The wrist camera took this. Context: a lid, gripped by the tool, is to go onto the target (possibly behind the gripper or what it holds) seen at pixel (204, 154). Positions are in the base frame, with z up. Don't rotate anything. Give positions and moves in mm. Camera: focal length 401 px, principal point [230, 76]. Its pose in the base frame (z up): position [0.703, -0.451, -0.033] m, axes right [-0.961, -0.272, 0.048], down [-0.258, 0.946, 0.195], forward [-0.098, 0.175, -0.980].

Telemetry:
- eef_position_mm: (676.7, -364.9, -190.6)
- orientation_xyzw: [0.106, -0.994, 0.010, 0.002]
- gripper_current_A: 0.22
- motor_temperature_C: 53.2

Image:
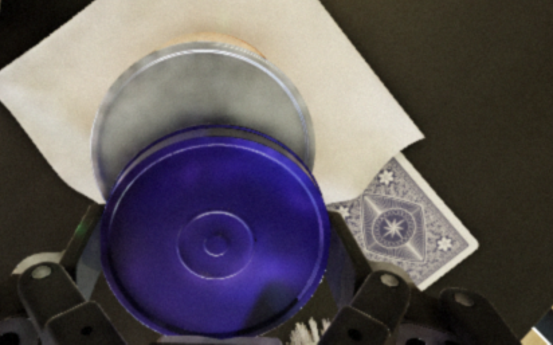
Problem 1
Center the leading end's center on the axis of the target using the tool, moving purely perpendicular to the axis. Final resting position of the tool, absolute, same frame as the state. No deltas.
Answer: (689.3, -393.3, -190.6)
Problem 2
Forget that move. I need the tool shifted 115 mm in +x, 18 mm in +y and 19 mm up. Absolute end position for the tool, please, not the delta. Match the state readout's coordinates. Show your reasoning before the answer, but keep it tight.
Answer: Now at (676.7, -364.9, -190.6)
Move by (115.0, 18.0, 19.0)
x: 676.7 + 115.0 = 791.7
y: -364.9 + 18.0 = -346.9
z: -190.6 + 19.0 = -171.6
Final answer: (791.7, -346.9, -171.6)
